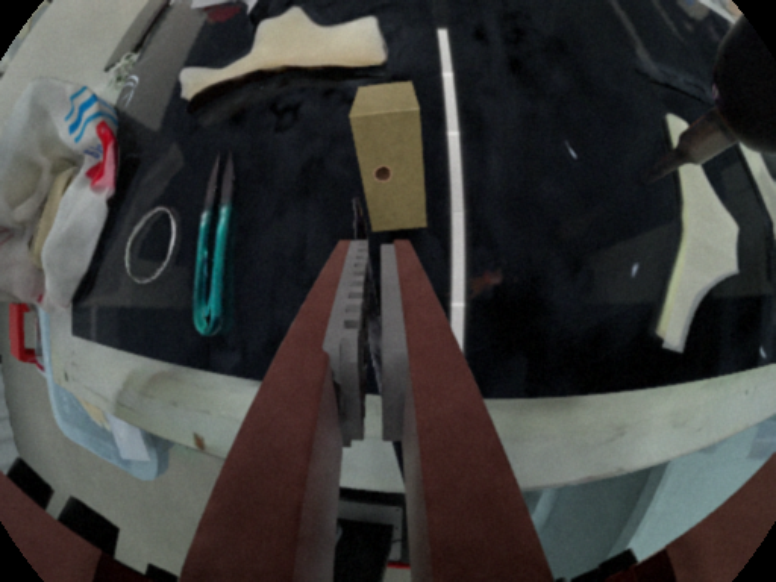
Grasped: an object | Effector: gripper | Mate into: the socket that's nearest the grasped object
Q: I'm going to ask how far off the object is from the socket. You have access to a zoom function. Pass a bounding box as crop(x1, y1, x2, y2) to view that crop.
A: crop(290, 100, 450, 260)
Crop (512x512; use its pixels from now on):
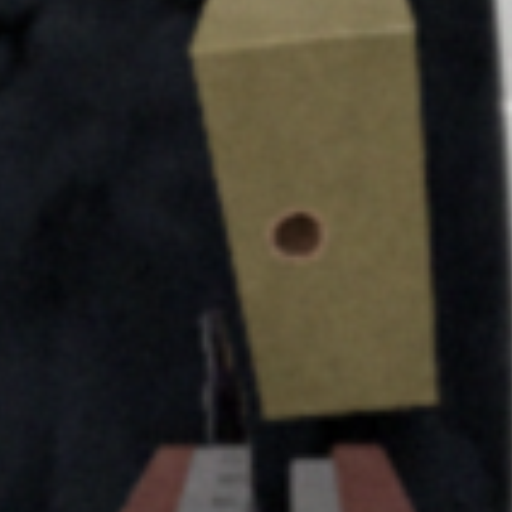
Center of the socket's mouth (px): (298, 235)
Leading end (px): (212, 316)
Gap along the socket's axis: 5.4 mm
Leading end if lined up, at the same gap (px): (297, 262)
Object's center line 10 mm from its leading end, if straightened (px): (204, 376)
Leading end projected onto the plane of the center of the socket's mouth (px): (216, 288)

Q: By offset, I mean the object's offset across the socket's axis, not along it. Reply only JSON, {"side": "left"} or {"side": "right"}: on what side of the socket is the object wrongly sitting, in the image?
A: {"side": "left"}

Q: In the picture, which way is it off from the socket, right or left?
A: left

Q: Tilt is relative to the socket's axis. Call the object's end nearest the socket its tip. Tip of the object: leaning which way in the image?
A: Left

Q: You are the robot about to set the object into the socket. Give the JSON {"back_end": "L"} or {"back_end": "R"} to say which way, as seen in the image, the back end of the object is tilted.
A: {"back_end": "R"}

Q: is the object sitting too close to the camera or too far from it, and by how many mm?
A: too far from the camera, 7.3 mm

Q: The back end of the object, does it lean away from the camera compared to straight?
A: Yes

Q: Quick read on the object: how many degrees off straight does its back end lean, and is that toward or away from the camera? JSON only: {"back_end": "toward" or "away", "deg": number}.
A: {"back_end": "away", "deg": 10}
